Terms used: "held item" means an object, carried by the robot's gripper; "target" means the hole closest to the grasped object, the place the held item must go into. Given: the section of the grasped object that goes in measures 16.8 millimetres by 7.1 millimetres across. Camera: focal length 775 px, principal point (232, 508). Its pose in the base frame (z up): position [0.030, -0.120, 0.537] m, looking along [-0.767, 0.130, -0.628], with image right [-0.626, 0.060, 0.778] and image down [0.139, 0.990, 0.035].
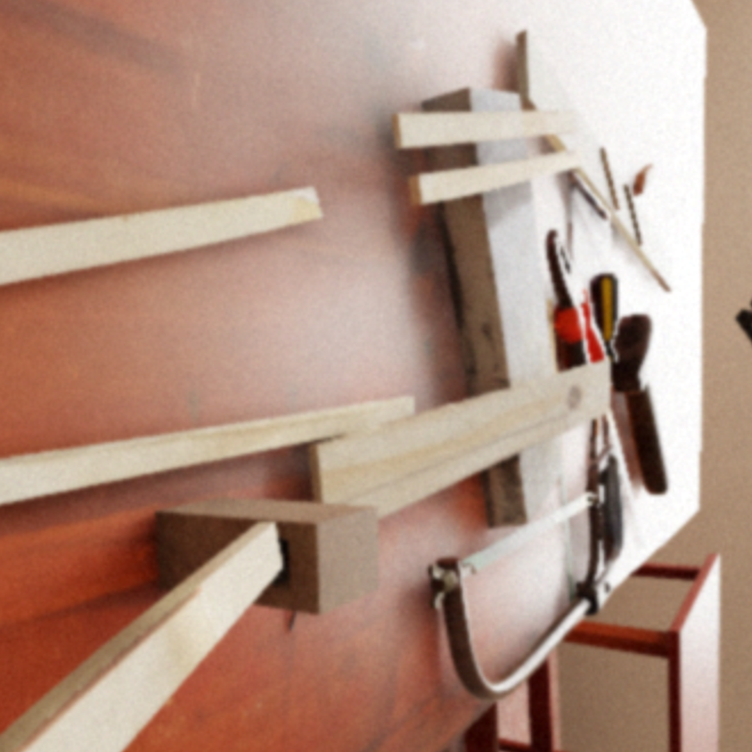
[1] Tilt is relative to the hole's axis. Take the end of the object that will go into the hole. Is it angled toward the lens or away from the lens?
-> Away from the lens
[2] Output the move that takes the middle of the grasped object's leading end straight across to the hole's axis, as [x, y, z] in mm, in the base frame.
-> [0.0, 9.9, -7.8]
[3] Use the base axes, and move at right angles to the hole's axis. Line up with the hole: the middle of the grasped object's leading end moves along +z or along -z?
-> -z
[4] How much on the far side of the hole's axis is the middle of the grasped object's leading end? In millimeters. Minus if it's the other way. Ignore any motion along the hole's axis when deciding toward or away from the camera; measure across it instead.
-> -10.5
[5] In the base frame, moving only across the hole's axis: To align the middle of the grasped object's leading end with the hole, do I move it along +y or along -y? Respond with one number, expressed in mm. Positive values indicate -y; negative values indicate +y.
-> -9.9
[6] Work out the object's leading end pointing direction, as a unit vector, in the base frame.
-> [-0.95, -0.14, -0.28]
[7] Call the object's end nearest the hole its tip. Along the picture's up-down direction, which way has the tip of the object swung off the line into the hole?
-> Upward
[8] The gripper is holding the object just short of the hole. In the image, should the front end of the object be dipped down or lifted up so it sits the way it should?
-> down
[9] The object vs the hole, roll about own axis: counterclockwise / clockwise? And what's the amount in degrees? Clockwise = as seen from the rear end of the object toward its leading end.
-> counterclockwise, 3°
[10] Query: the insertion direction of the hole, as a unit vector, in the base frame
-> [-1.00, 0.00, 0.00]
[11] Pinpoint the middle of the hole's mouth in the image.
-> (279, 563)
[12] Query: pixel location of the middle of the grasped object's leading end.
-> (270, 544)
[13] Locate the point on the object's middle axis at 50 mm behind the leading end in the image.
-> (211, 603)
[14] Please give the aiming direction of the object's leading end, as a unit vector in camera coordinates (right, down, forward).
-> [0.37, -0.28, 0.89]
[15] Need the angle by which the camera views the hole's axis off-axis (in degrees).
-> 38°
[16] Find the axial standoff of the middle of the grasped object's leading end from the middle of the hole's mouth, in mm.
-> 15.0 mm
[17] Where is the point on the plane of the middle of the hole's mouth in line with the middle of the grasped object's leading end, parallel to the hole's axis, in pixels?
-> (296, 537)
